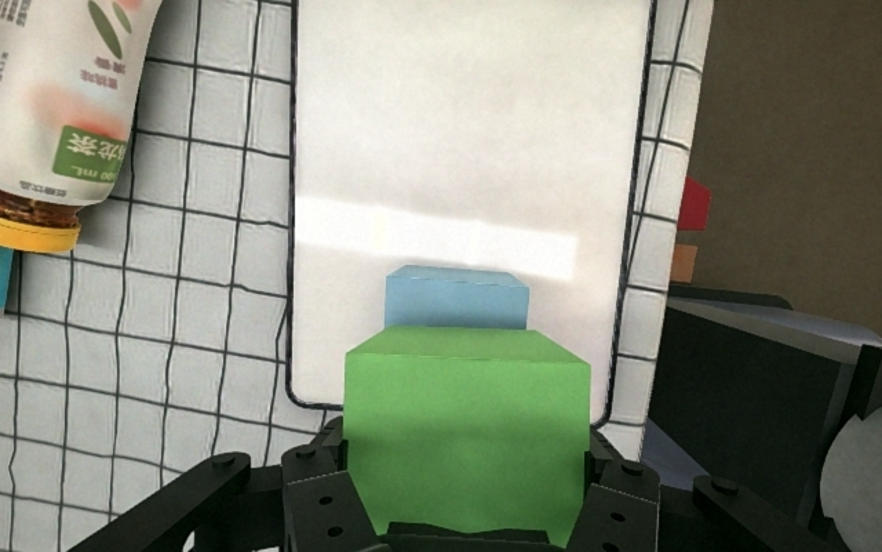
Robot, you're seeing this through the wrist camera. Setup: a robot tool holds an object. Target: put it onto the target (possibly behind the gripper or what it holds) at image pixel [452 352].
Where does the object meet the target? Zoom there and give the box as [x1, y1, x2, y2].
[220, 92, 680, 552]
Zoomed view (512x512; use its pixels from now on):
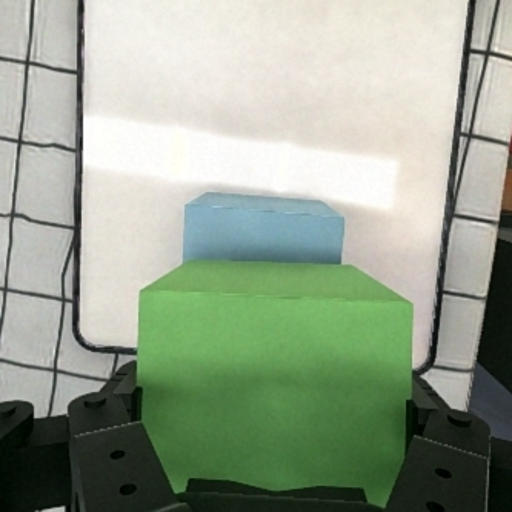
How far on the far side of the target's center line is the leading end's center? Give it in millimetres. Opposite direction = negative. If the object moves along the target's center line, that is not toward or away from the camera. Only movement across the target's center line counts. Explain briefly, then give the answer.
Leading end at (268, 342), target at (258, 289)
Gap along the axis ≈ 5.3 mm
Pushed straight on, it lands at (268, 337)
Its miss has a component of 47.9 px further from the camera
Scale that way ≈ 2.18 px/mm
Offset = 47.9 / 2.18 = 22.0 mm
Answer: +22.0
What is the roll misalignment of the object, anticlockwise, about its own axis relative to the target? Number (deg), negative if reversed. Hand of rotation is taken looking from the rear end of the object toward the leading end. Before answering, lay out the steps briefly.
Across its leading end, its midline runs from (186, 339) to (351, 346)
Matched to the target, that would run from (186, 334) to (351, 350)
So it's rolled about 3° anticlockwise
Answer: +3
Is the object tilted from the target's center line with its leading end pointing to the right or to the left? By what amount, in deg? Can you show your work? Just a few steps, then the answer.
Leading end at (268, 342)
50 mm back along its center line: (269, 395)
If it were straight, that would be at (271, 415)
The difference has a component of 1.6 px to the left
At about 3.24 px/mm, that's 1.6 / 3.24 = 0.5 mm
Its rear end leans asin(0.5 / 50) = 1° that way, so its leading end points to the right
Answer: right, 1°
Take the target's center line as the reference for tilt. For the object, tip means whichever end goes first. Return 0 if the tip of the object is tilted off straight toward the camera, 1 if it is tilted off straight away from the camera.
1
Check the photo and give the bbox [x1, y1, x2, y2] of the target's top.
[174, 202, 348, 373]
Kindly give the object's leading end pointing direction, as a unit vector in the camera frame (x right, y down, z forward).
[0.05, 0.02, 1.00]
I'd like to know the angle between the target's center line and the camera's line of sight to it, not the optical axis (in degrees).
18°
